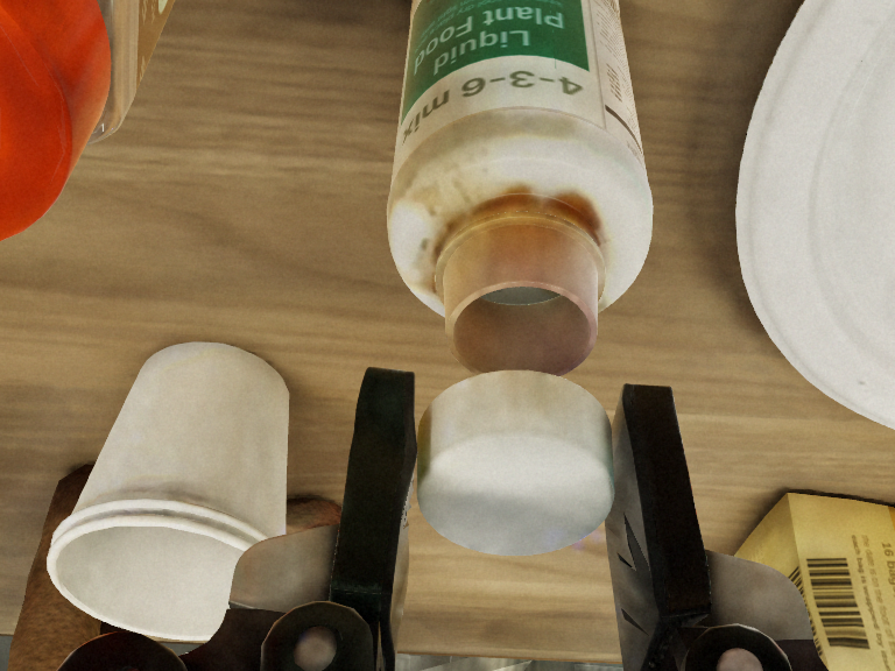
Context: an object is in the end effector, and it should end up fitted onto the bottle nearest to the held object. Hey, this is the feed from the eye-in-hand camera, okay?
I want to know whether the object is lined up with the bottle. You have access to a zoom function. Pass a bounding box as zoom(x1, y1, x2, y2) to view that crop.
zoom(290, 180, 700, 590)
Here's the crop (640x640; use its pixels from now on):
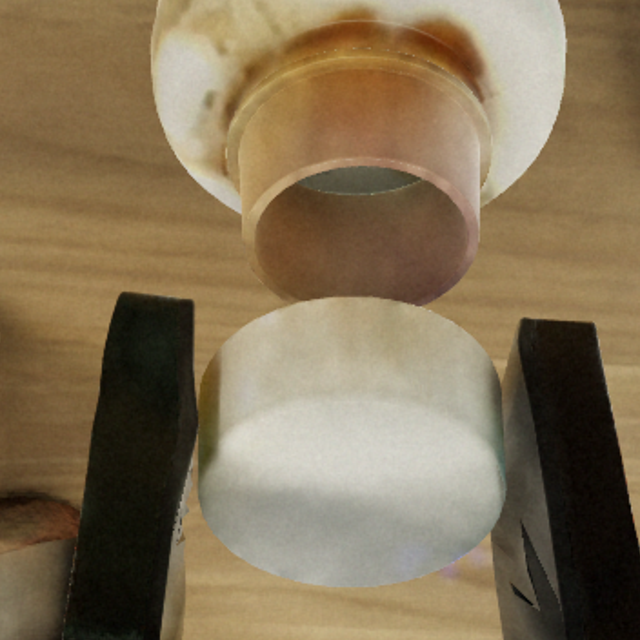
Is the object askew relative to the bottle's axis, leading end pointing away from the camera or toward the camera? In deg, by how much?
Away, 3 degrees
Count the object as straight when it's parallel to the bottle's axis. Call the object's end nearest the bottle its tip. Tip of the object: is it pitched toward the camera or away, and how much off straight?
Away, 3°
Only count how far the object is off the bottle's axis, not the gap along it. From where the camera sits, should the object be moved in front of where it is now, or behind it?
in front
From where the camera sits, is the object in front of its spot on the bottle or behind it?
behind
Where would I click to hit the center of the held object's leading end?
[349, 397]
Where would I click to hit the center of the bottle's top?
[360, 243]
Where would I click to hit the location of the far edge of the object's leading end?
[351, 490]
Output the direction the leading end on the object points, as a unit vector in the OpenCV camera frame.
[0.03, -0.69, 0.72]
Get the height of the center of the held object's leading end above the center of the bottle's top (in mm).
13.8 mm
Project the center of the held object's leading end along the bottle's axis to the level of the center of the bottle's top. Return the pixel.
[347, 283]
